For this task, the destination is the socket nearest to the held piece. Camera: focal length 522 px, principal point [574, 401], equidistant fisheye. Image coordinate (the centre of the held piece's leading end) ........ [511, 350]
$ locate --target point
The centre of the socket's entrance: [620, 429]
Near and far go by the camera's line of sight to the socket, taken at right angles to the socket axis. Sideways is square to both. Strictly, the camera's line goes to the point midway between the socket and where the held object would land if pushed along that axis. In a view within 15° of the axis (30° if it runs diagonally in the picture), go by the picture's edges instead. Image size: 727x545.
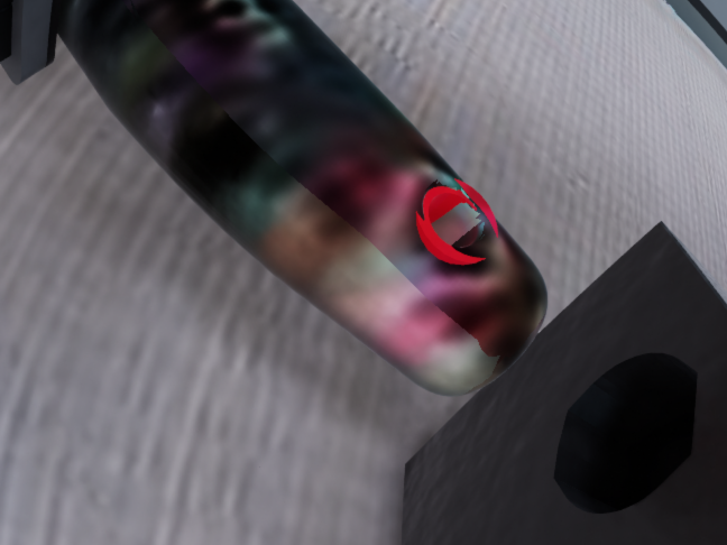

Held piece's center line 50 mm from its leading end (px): [272, 144]
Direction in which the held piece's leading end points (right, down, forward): [0.68, 0.58, 0.45]
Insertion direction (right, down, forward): [0.69, 0.45, 0.57]
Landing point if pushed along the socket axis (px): [589, 402]
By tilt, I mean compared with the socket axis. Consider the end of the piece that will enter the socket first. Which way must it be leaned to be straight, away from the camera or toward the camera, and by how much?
Away from the camera, 8.4°
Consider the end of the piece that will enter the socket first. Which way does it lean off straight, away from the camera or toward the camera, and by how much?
Toward the camera, 8.4°
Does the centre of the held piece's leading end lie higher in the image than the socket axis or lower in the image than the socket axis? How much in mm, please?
Higher, 0.9 mm
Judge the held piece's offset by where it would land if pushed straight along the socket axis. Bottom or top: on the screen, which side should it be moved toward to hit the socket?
bottom
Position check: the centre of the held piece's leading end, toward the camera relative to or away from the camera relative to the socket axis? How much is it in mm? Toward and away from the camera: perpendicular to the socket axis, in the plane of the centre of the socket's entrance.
Away, 11.3 mm
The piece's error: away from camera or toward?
Away from the camera.
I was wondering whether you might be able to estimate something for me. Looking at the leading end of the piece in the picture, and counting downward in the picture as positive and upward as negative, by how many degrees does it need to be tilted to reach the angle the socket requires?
-6.9°
